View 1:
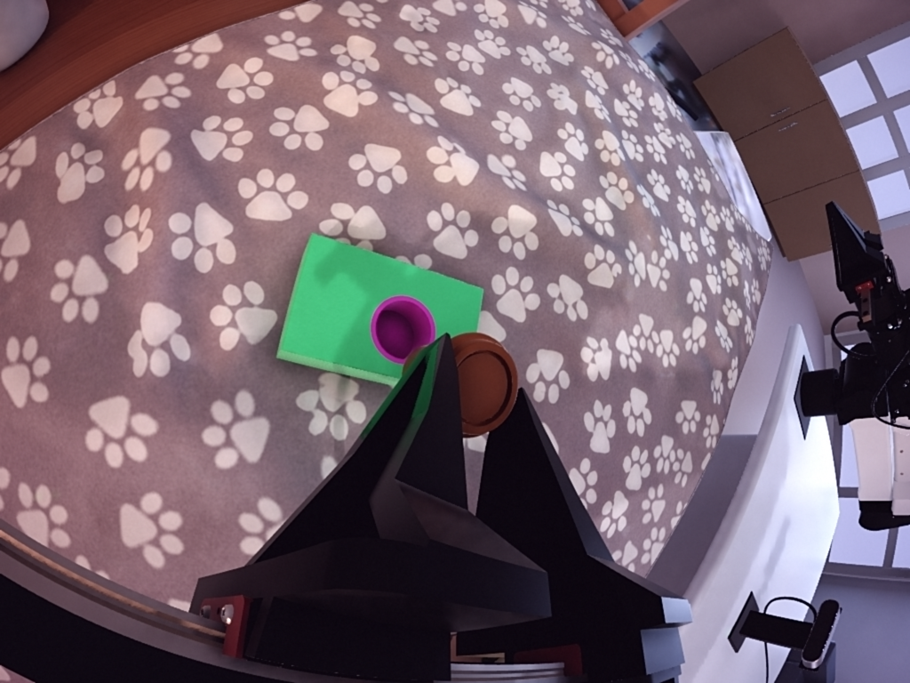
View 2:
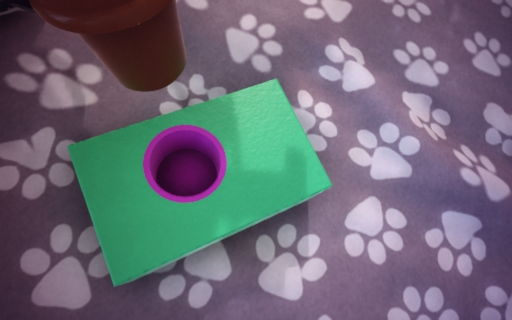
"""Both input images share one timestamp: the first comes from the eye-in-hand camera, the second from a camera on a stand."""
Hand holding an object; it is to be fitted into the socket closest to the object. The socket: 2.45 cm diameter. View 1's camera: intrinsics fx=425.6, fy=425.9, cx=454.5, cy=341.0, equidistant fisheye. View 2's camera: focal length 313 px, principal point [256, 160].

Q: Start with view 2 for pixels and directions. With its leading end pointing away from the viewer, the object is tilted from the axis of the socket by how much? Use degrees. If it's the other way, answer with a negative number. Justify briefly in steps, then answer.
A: If it were straight, the object would be seen about 35° from end-on
It's seen about 44° from end-on
Its tail end leans 44 - 35 = 9° away from the viewer, so its leading end points toward the viewer
=> -9
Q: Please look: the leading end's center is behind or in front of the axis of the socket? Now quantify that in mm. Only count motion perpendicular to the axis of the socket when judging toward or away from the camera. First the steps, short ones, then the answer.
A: View 2: leading end at [151, 64], socket at [185, 162]
View 1: leading end at [426, 373], socket at [404, 329]
Let g be the gap along the axis, d the offset away from view 2's camera, and s the offset to the right in view 2
s ≈ -5.1 mm
In view 2 it looks 27.6 mm out along the axis: 0.3 g + 0.95 d + 0.07 s = 27.6
In view 1 it looks 0.5 mm out along the axis: 0.38 g - 0.7 d - 0.6 s = 0.5
Solving: g = 30.0 mm, d = 20.0 mm
=> 20.0 mm behind
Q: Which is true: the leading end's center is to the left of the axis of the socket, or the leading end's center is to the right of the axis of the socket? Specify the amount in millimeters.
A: 5.1 mm left
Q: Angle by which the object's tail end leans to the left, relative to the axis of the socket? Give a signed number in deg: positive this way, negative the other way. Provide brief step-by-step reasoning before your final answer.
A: Leading end at [151, 64]
20 mm back along its center line: [121, 2]
If it were straight, that would be at [139, 10]
The difference has a component of 16.5 px to the left
At about 4.87 px/mm, that's 16.5 / 4.87 = 3.4 mm
Its tail end leans asin(3.4 / 20) = 10° that way, so its leading end points to the right
=> 10
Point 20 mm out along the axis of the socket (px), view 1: [422, 320]
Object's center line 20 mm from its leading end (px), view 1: [458, 382]
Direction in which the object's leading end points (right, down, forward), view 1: [-0.54, -0.06, 0.84]
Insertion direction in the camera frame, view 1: [-0.46, 0.14, 0.88]
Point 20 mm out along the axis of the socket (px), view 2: [183, 141]
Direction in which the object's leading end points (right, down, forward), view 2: [0.02, 0.40, 0.92]
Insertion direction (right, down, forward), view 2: [-0.18, 0.31, 0.94]
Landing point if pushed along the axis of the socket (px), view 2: [162, 113]
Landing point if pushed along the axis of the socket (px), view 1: [397, 378]
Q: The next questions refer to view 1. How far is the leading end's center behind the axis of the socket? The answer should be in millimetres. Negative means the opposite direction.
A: -9.5
